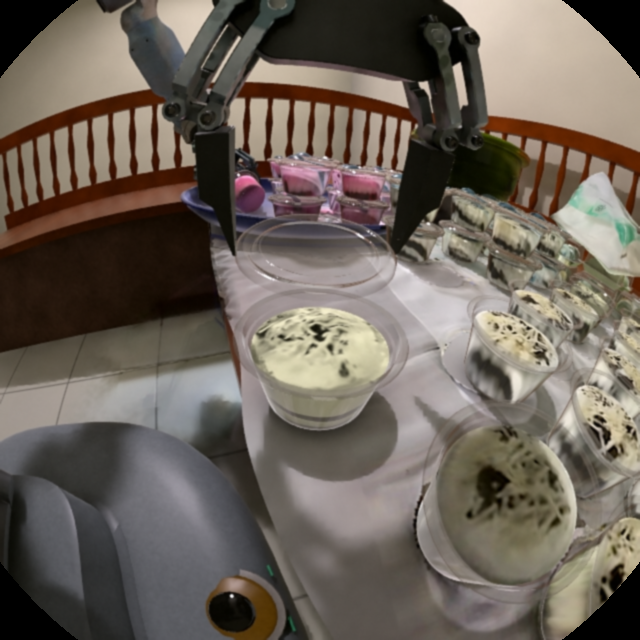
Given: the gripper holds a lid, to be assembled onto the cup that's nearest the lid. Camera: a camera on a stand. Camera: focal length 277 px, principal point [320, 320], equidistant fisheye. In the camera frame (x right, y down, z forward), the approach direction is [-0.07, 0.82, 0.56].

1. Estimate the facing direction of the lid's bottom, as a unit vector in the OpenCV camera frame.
[-0.10, 0.73, 0.68]
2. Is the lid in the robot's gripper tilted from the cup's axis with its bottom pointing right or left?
left
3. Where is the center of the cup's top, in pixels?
[322, 329]
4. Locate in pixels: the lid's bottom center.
[316, 250]
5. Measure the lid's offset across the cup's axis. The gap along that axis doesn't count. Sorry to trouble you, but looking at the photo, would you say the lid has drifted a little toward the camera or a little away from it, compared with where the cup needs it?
away
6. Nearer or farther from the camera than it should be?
farther
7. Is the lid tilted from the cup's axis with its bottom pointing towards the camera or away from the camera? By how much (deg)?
away, 8.6 degrees
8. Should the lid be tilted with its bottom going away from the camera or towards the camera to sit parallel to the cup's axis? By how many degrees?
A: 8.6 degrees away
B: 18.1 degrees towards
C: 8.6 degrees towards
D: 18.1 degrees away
C
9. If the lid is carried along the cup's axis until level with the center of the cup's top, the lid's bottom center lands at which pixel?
[313, 294]
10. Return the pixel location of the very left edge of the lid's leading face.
[238, 244]
